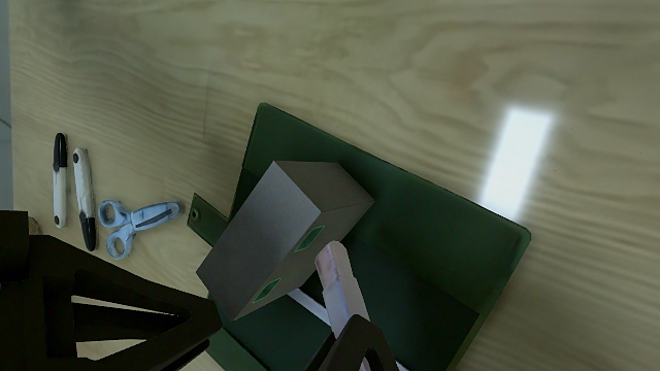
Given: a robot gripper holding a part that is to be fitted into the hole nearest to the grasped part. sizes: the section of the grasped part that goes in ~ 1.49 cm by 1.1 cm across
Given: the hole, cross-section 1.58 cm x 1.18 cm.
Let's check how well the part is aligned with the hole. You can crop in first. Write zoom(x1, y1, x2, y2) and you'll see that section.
zoom(290, 190, 440, 340)
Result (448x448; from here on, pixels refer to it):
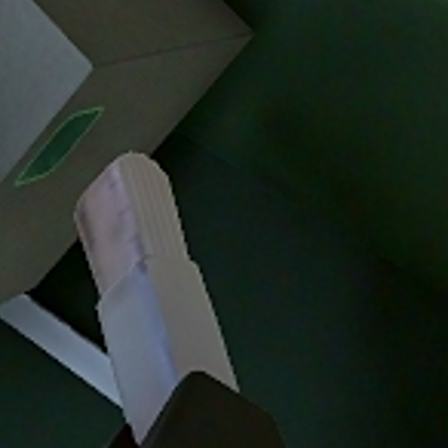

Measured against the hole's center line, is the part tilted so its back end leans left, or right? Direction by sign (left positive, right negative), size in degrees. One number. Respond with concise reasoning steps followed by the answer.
Leading end at x=114, y=176
30 mm back along its center line: x=163, y=344
If it were straight, that would be at x=240, y=317
The difference has a component of 74.2 px left
At about 6.67 px/mm, that's 74.2 / 6.67 = 11.1 mm
Its back end leans asin(11.1 / 30) = 22° that way, so its leading end points right
Final answer: 22

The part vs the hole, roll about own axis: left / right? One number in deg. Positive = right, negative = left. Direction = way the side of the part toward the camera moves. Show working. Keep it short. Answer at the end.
Across its leading end, its midline runs from x=93, y=173 to x=135, y=180
Matched to the hole, that would run from x=95, y=170 to x=133, y=182
So it's rolled about 9° left
Final answer: -9

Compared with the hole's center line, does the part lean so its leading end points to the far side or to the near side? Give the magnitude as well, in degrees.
23° to the far side

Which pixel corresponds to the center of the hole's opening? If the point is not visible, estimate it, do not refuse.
x=59, y=145

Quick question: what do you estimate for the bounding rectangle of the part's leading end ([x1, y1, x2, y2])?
[71, 147, 159, 204]

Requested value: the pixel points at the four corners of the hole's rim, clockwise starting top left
x=68, y=118, x=104, y=108, x=51, y=171, x=13, y=184

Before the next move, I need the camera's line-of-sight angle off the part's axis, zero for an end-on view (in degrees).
58

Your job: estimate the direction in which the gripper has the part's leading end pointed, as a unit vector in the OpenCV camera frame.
[-0.24, -0.71, 0.66]

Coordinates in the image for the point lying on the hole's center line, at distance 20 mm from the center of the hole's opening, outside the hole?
x=139, y=235

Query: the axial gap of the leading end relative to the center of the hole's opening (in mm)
10.0

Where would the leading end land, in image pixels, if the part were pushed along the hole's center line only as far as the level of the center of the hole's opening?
x=75, y=132
